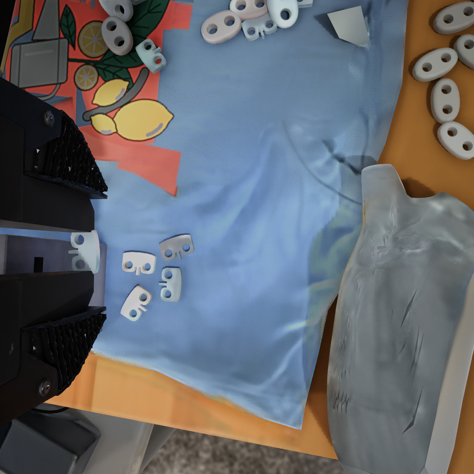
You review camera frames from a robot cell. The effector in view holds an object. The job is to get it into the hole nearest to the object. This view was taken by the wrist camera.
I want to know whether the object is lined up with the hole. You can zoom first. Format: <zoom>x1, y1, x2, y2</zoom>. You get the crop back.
<zoom>0, 150, 200, 350</zoom>
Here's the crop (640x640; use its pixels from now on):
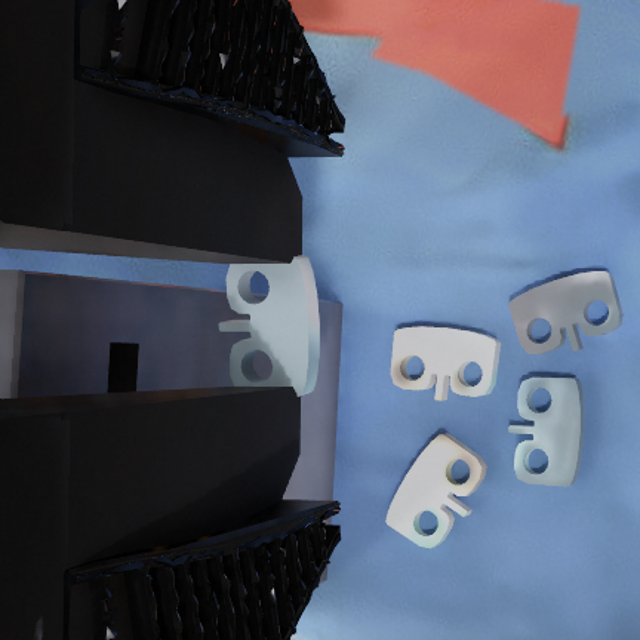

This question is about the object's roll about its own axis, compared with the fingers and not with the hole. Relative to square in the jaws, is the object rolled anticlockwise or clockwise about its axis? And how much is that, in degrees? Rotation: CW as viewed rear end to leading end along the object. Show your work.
Across its leading end, its midline runs from (222, 272) to (227, 377)
Square in the fingers, that would run from (225, 272) to (224, 378)
So it's rolled about 7° anticlockwise
=> anticlockwise, 7°

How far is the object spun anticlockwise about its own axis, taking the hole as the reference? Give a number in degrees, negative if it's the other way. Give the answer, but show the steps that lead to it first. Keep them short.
Across its leading end, its midline runs from (222, 272) to (227, 377)
Matched to the hole, that would run from (226, 272) to (223, 378)
So it's rolled about 8° anticlockwise
=> 8

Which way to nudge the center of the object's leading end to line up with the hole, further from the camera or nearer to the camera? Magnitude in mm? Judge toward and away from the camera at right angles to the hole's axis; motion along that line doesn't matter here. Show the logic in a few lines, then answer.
Leading end at (224, 325), hole at (119, 426)
Gap along the axis ≈ 11.8 mm
Pushed straight in, it lands at (140, 322)
Its miss has a component of 12.5 px further from the camera
Scale that way ≈ 4.19 px/mm
Offset = 12.5 / 4.19 = 3.0 mm
=> nearer, 3.0 mm

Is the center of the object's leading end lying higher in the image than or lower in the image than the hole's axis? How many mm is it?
higher, 13.6 mm

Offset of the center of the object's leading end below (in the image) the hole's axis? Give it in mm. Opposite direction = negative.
-13.6

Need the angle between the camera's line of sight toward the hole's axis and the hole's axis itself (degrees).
60°

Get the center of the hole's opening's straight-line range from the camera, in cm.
21.5 cm

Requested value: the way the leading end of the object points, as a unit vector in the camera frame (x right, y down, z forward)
[-0.99, 0.00, 0.16]

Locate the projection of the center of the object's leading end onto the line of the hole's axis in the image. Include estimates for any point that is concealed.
(206, 430)

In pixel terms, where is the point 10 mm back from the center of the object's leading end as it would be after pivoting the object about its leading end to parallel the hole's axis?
(297, 327)
